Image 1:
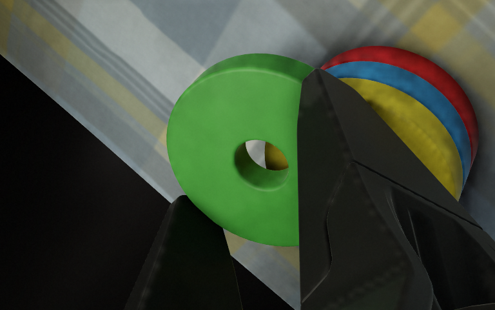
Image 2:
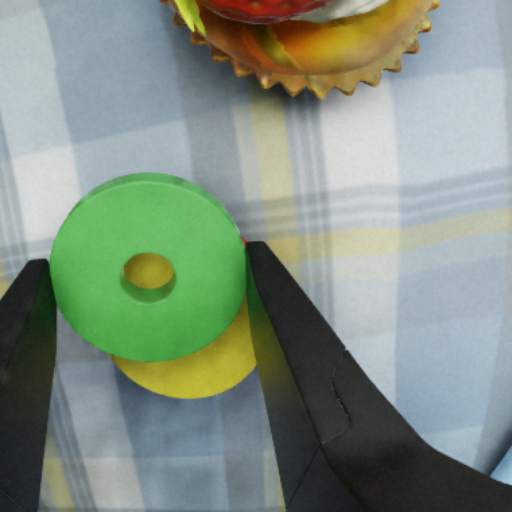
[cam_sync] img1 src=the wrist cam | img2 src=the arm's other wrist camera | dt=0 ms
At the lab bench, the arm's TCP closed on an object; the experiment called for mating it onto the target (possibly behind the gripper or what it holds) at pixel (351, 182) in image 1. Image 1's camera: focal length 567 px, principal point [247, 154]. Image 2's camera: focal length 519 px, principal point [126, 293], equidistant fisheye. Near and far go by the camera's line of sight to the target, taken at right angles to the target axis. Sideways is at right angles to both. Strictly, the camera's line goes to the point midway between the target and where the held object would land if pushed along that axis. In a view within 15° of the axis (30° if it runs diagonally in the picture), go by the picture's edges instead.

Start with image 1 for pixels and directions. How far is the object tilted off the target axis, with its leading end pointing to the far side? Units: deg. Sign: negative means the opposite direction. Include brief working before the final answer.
Leading end at [271, 146]
10 mm back along its center line: [257, 171]
If it were straight, that would be at [249, 172]
The difference has a component of 4.8 px to the near side
At about 3.25 px/mm, that's 4.8 / 3.25 = 1.5 mm
Its tail end leans asin(1.5 / 10) = 9° that way, so its leading end points to the far side
Answer: 9
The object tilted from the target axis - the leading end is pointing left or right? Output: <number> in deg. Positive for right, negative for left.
-6
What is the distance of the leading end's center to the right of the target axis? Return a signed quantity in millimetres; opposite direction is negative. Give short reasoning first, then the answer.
Leading end at [271, 146], target at [351, 182]
Gap along the axis ≈ 4.6 mm
Pushed straight on, it lands at [281, 135]
Its miss has a component of 84.8 px left
Scale that way ≈ 4.51 px/mm
Offset = 84.8 / 4.51 = 18.8 mm
Answer: -18.8
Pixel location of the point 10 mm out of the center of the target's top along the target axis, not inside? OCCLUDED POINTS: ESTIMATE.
[334, 210]
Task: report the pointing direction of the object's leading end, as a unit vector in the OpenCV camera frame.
[0.34, -0.52, 0.79]
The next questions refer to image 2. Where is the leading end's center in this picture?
[149, 264]
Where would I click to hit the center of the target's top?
[180, 326]
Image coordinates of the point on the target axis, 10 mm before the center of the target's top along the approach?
[173, 345]
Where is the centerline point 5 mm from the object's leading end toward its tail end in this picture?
[148, 273]
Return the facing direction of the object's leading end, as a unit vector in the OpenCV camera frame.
[0.08, -0.45, 0.89]
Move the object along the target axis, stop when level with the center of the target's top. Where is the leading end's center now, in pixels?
[153, 258]
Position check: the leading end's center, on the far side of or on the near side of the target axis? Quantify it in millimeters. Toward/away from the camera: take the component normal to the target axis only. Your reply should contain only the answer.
13.5 mm to the near side
